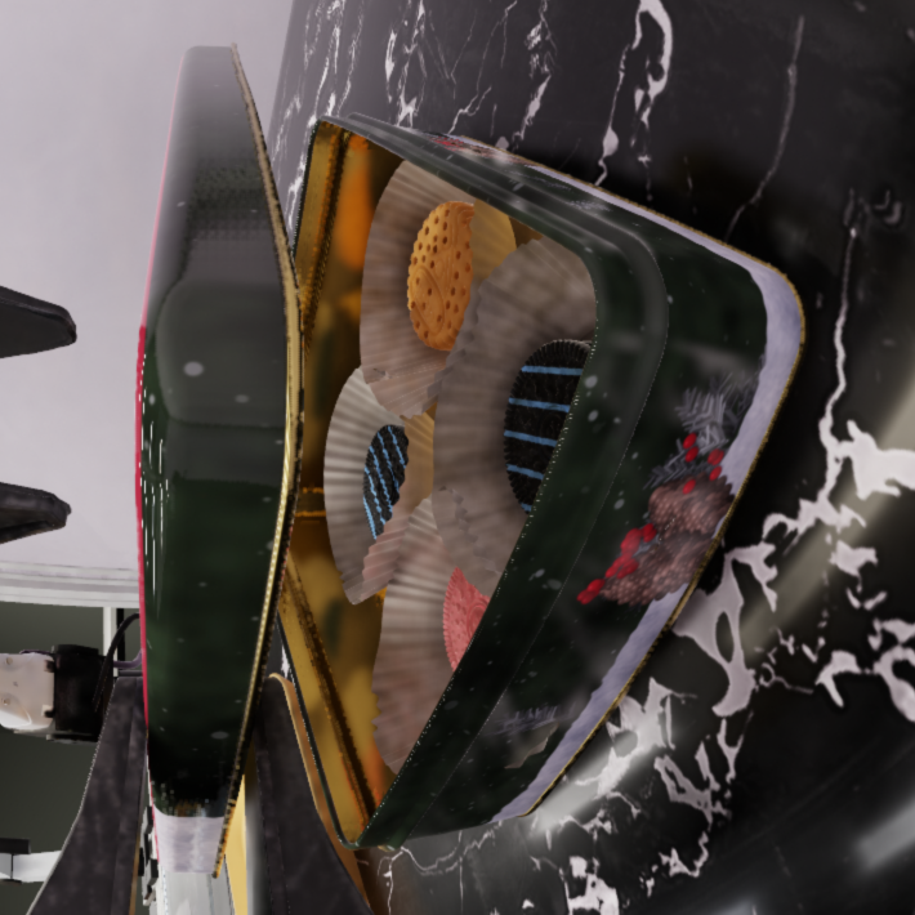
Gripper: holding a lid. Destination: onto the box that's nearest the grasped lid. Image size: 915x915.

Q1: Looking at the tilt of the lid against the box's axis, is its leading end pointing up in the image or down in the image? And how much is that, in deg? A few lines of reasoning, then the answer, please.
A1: Leading end at (234, 450)
10 mm back along its center line: (194, 449)
If it were straight, that would be at (195, 448)
The difference has a component of 0.6 px down in the image
At about 3.99 px/mm, that's 0.6 / 3.99 = 0.2 mm
Its tail end leans asin(0.2 / 10) = 1° that way, so its leading end points up in the image
Answer: Up, 1°
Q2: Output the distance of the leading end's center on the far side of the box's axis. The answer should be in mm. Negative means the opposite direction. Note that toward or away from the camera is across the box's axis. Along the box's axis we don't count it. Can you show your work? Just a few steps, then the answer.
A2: Leading end at (234, 450), box at (339, 450)
Gap along the axis ≈ 33.4 mm
Pushed straight on, it lands at (358, 452)
Its miss has a component of 19.6 px toward the camera
Scale that way ≈ 1.32 px/mm
Offset = 19.6 / 1.32 = 14.8 mm
Answer: -14.8
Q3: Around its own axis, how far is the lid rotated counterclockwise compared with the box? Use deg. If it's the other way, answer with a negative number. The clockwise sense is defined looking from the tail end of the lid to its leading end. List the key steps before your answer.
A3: Across its leading end, its midline runs from (219, 640) to (257, 97)
Matched to the box, that would run from (219, 671) to (253, 87)
So it's rolled about 9° clockwise
Answer: -9
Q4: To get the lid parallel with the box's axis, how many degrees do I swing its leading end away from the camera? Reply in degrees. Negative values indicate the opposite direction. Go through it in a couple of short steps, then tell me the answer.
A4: Leading end at (234, 450)
10 mm back along its center line: (194, 449)
If it were straight, that would be at (195, 448)
The difference has a component of 1.0 px away from the camera
At about 0.63 px/mm, that's 1.0 / 0.63 = 1.6 mm
Its tail end leans asin(1.6 / 10) = 9° that way, so its leading end points toward the camera
Answer: 9
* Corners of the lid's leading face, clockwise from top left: (239, 31), (326, 365), (221, 893), (217, 465)
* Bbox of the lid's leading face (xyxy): [217, 31, 326, 893]
